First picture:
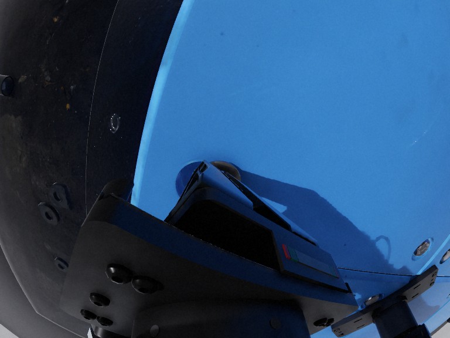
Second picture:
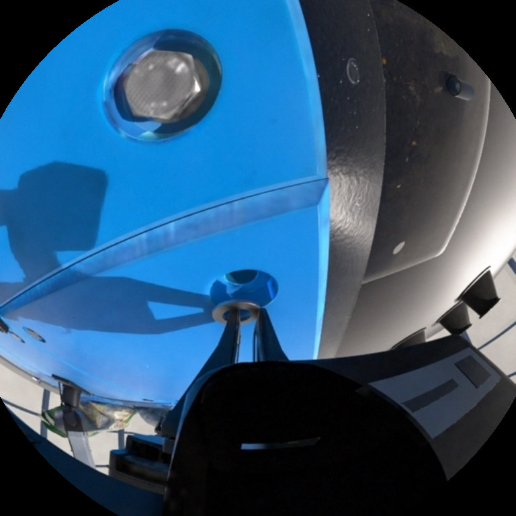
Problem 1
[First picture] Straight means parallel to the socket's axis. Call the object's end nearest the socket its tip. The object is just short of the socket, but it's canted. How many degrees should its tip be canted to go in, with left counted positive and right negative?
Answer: -2°
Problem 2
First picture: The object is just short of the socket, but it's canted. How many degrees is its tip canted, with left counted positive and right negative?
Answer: +2°
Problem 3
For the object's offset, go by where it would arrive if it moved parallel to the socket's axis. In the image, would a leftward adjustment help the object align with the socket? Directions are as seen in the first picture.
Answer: Yes
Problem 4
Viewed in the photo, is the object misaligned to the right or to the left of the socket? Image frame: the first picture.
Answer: Right
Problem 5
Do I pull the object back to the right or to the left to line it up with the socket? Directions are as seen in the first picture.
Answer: left
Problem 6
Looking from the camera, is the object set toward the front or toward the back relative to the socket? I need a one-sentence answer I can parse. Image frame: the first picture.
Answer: It is set toward the front.
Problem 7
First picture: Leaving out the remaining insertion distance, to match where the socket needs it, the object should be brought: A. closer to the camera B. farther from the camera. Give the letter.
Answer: B
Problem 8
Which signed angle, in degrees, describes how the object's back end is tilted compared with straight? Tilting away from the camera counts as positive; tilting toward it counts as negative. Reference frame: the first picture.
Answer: -3°
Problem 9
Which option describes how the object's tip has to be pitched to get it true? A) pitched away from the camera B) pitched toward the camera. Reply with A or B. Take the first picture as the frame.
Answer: B
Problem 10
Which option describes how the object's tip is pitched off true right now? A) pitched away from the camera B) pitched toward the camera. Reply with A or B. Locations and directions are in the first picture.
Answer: A
